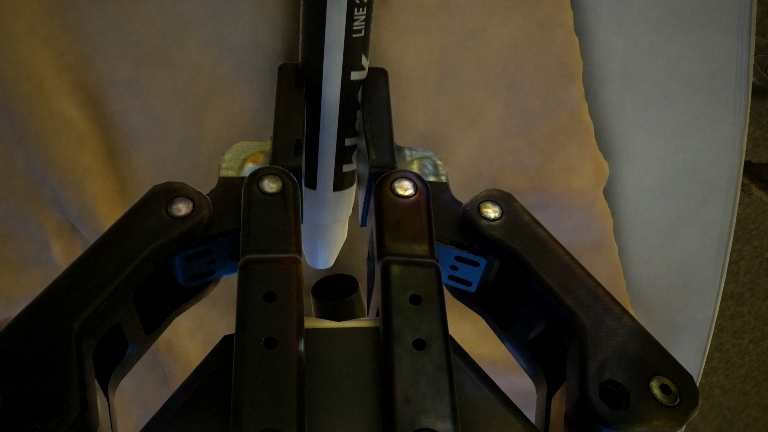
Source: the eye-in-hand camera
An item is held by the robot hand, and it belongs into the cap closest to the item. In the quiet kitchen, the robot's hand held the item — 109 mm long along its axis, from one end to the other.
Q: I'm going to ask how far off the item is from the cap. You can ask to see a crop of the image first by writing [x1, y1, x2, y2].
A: [250, 60, 550, 360]
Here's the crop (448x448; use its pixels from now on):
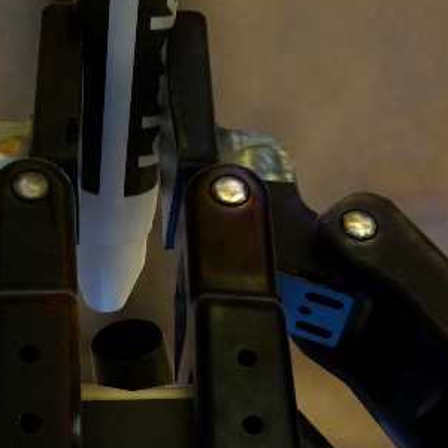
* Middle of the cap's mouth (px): [126, 340]
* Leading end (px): [105, 300]
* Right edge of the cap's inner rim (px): [160, 332]
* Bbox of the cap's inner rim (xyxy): [93, 319, 160, 361]
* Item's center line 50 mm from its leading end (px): [121, 65]
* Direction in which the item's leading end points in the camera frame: [-0.11, 0.85, 0.52]
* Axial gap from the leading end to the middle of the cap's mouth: 0.0147 m
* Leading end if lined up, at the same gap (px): [115, 282]
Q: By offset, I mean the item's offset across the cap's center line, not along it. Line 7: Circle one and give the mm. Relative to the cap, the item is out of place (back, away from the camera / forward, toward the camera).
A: Forward, toward the camera, 5.5 mm
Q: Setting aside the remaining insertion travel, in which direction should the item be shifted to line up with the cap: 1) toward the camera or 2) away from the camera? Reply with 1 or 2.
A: 2
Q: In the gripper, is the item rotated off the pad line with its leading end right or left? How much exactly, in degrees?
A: Left, 1 degree
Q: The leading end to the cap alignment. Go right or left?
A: Right
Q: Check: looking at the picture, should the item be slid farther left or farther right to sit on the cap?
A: Farther right
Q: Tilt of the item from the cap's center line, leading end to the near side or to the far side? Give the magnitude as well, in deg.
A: Far side, 3 degrees
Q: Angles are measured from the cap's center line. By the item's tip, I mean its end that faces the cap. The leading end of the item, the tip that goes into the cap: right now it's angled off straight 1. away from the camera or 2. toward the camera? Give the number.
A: 1
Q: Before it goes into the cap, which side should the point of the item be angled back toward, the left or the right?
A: It should be angled back toward the right.
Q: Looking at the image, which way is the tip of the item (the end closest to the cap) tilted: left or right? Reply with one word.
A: left
